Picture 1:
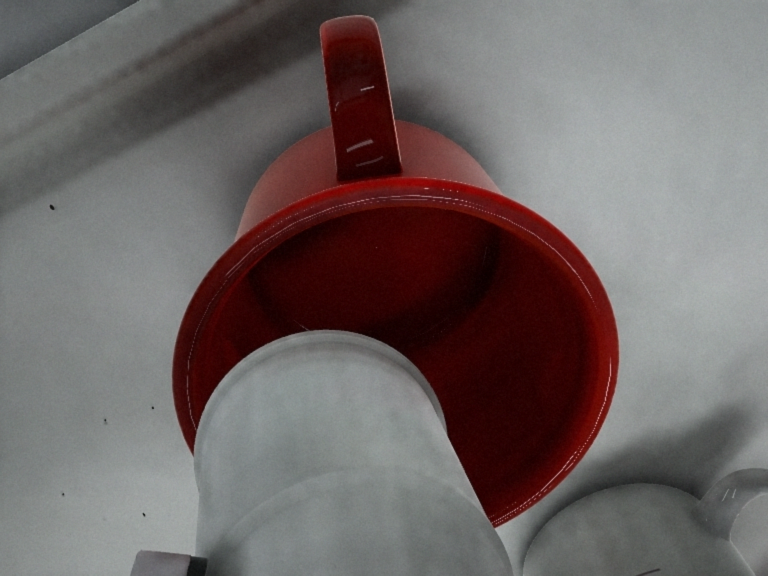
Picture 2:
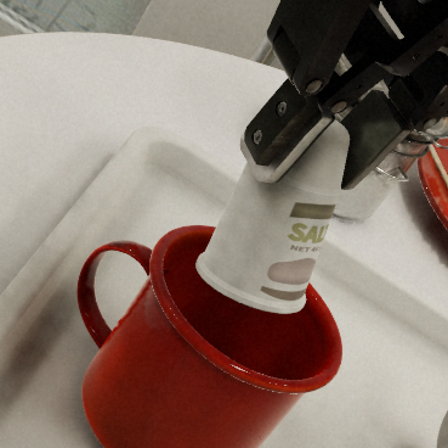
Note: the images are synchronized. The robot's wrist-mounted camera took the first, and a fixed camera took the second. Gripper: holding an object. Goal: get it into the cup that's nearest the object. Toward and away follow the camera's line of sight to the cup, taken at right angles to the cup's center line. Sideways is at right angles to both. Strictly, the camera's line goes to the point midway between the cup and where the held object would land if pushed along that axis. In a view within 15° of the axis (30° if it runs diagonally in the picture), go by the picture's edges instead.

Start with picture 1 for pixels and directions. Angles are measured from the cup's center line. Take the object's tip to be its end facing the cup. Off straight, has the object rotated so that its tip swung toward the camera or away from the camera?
Away from the camera
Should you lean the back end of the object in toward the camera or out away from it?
away
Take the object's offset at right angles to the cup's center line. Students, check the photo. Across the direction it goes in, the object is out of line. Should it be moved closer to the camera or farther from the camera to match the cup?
Farther
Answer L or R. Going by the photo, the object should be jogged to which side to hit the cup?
R
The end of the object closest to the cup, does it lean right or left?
It leans left.
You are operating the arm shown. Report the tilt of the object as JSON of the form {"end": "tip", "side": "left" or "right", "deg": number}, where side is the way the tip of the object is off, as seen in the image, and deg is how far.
{"end": "tip", "side": "left", "deg": 6}
